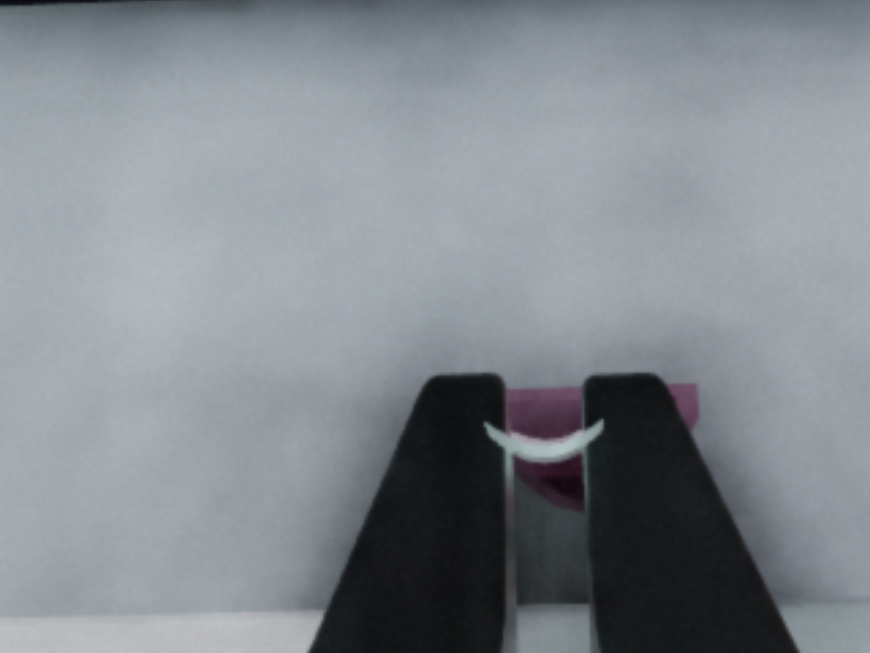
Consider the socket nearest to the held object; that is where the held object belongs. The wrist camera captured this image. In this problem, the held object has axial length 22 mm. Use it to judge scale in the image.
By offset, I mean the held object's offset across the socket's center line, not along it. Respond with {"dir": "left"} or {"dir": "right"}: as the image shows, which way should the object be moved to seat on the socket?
{"dir": "right"}
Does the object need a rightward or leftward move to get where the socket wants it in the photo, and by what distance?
Rightward, 2.3 mm
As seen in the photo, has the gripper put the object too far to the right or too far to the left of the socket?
It has put it too far to the left.
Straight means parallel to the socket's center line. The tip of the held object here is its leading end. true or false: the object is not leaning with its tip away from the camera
false
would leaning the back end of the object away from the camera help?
yes
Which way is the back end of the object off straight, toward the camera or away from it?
Toward the camera, by 25°.
